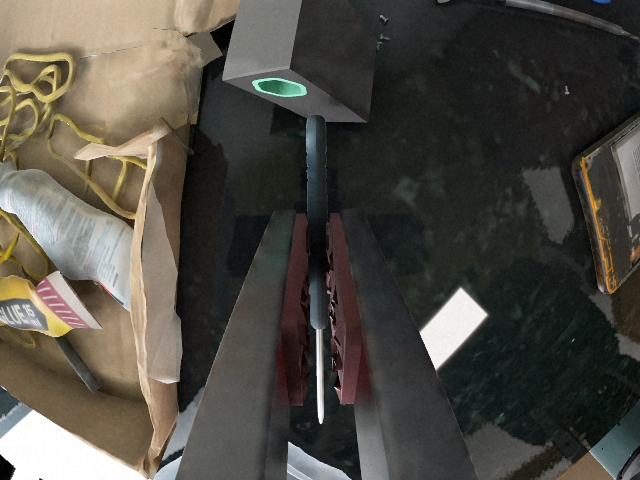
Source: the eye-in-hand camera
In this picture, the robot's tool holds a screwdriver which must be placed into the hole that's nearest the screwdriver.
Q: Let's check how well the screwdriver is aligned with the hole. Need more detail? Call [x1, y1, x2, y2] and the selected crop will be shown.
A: [190, 30, 430, 270]
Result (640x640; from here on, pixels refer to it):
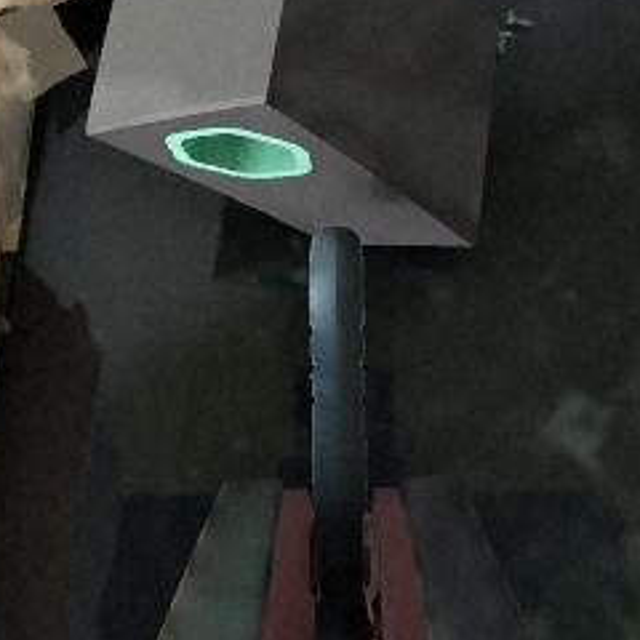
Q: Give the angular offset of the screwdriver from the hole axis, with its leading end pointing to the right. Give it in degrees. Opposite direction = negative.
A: -8
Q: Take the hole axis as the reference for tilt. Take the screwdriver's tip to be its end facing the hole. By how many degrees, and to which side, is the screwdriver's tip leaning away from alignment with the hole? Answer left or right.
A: 8 degrees, left
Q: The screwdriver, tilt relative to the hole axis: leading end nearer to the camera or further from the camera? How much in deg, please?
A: 3° further
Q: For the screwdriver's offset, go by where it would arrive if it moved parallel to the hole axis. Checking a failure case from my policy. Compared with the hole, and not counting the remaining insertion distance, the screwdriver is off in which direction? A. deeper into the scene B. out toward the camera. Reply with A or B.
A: A
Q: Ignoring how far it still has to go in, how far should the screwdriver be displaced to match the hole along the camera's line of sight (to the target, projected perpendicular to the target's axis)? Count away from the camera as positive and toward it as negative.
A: -3 mm
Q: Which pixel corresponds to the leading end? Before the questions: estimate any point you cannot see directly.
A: [336, 230]
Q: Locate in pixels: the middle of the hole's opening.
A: [239, 154]
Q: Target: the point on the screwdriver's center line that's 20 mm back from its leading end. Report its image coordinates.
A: [338, 450]
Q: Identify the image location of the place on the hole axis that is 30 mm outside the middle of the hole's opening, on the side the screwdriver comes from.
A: [194, 492]
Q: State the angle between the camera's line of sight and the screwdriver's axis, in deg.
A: 74
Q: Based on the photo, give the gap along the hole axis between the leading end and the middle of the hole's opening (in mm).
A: 5
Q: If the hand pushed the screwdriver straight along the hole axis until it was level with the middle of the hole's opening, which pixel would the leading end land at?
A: [343, 176]
